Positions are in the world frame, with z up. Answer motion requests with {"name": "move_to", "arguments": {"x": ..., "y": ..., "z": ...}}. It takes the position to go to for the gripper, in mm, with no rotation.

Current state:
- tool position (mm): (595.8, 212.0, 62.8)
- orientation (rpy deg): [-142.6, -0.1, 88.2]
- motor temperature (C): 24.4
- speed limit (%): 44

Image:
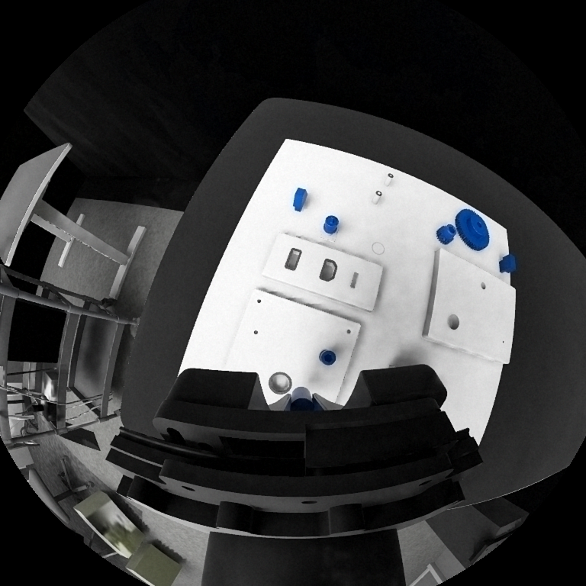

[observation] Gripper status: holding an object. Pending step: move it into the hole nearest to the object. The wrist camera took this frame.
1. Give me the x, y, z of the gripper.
(595.8, 212.0, 62.8)
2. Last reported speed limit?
44%
